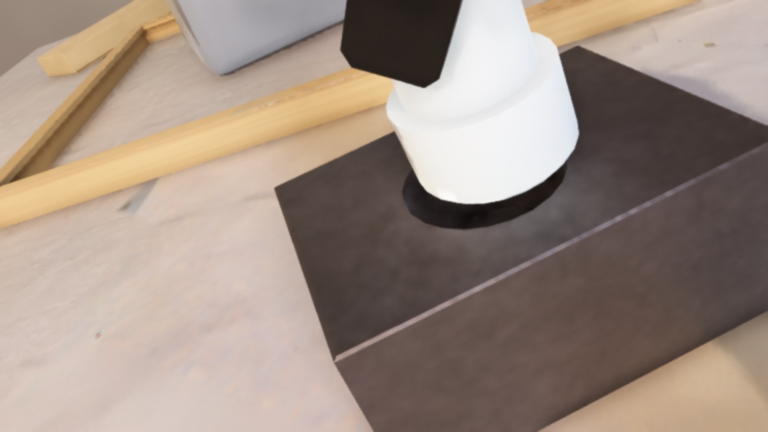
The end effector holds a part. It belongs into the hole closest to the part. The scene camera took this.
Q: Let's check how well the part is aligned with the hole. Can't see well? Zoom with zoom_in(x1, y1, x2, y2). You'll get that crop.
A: zoom_in(320, 0, 710, 390)
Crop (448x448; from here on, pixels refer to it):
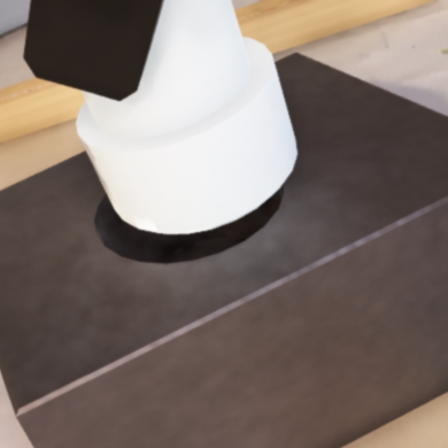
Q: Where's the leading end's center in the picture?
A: [202, 176]
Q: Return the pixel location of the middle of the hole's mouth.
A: [184, 200]
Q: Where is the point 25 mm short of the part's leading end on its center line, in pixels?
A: [162, 67]
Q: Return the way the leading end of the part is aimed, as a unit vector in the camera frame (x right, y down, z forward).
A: [0.40, 0.72, 0.57]
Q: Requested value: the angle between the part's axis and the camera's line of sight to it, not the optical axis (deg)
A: 56.5°
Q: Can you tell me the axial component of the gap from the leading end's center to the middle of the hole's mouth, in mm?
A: 4.8 mm
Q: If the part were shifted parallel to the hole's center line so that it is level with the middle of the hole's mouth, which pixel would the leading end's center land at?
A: [207, 196]
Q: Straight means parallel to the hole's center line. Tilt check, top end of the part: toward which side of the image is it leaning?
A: Left
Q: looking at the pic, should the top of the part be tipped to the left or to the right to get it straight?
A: right
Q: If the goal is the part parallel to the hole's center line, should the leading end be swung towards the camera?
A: Yes
